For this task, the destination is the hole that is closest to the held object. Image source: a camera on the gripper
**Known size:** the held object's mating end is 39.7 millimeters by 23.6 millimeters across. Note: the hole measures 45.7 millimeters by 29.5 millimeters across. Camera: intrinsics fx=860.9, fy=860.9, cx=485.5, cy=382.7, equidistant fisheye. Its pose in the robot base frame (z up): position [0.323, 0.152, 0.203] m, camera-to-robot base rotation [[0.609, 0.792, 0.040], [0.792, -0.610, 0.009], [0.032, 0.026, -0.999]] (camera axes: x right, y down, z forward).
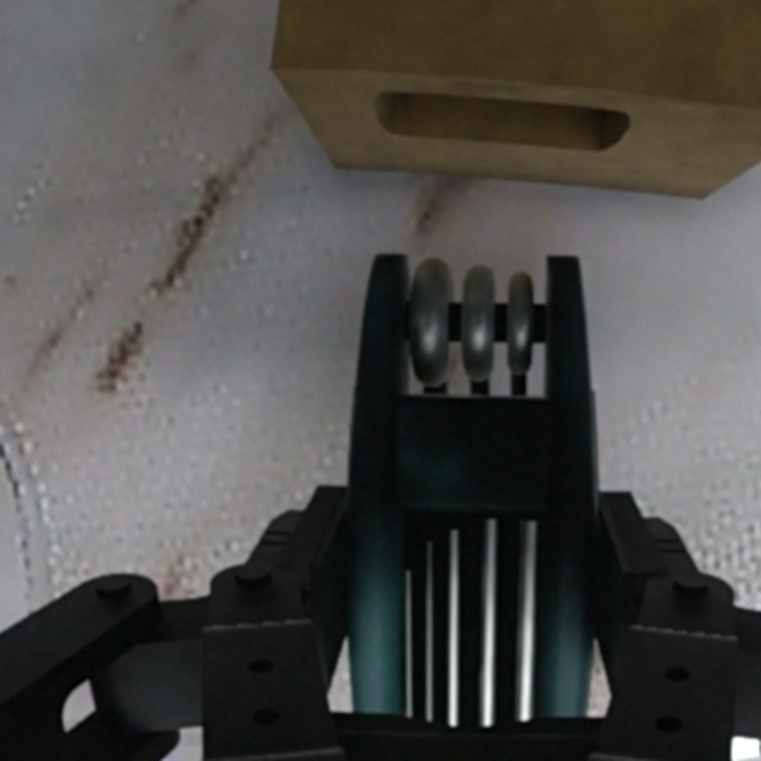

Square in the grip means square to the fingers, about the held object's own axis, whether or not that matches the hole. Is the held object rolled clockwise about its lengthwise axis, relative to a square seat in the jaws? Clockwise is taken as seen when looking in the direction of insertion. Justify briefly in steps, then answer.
Across its leading end, its midline runs from (375, 254) to (579, 256)
Square in the fingers, that would run from (374, 253) to (579, 257)
So it's rolled about 2° anticlockwise
Answer: No
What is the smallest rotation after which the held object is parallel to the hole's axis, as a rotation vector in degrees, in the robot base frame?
[0, 0, -3]
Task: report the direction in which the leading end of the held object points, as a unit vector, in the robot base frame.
[-0.78, 0.62, 0.01]
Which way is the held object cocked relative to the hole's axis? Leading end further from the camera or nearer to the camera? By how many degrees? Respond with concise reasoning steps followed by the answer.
Leading end at (476, 254)
50 mm back along its center line: (472, 550)
If it were straight, that would be at (455, 549)
The difference has a component of 0.5 px further from the camera
At about 1.27 px/mm, that's 0.5 / 1.27 = 0.4 mm
Its back end leans asin(0.4 / 50) = 0° that way
Answer: 0°
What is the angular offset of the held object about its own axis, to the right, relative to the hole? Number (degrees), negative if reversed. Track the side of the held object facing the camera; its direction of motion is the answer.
-3
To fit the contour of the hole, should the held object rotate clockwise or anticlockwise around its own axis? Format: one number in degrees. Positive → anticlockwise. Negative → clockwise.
-3
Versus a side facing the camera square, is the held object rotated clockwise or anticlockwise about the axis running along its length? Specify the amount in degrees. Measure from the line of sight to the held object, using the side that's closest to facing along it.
2° anticlockwise
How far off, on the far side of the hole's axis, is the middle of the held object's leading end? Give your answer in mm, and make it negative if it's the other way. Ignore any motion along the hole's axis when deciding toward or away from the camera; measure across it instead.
-9.3
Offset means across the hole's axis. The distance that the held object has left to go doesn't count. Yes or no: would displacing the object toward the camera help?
No
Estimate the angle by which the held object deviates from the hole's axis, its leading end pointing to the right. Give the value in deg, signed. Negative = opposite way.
-3
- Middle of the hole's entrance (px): (500, 122)
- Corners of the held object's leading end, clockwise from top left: (369, 250), (582, 252), (577, 260), (380, 257)
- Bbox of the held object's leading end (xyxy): [369, 250, 582, 260]
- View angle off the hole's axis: 74°
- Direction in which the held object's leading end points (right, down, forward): [0.02, -1.00, -0.03]
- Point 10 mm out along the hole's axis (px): (496, 175)
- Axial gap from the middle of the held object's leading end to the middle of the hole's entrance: 25.9 mm
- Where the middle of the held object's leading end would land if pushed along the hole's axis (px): (488, 107)
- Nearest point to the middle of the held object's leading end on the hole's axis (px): (490, 262)
